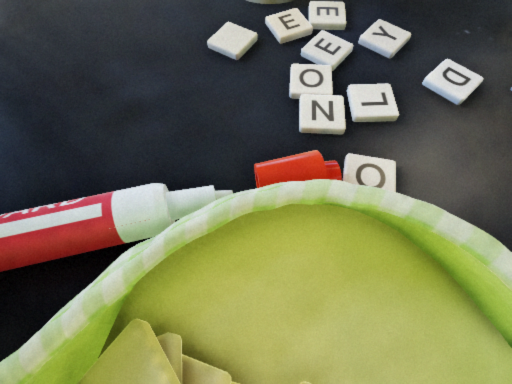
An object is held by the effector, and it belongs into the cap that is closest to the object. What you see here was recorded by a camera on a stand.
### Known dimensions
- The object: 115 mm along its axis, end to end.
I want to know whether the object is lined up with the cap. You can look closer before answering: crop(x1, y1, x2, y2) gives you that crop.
crop(140, 130, 280, 270)
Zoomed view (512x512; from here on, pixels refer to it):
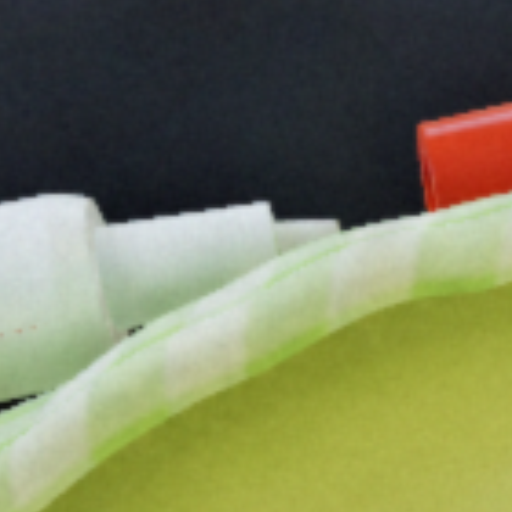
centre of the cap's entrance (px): [432, 207]
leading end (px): [339, 229]
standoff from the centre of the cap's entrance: 9.0 mm
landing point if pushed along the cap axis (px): [431, 213]
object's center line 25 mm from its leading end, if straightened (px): [79, 274]
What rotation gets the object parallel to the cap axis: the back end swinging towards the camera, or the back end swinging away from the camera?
away
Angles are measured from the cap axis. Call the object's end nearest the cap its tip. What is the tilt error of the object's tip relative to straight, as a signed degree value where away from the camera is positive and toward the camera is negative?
+4°
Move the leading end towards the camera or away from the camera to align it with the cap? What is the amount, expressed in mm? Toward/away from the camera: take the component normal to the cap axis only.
Can't tell exactly from this view: somewhere between 14.0 mm towards and 7.0 mm away. A closer look or another angle would help.
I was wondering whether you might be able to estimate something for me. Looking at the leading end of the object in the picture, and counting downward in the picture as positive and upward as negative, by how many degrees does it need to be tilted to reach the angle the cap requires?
+2°
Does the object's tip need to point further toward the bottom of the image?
Yes
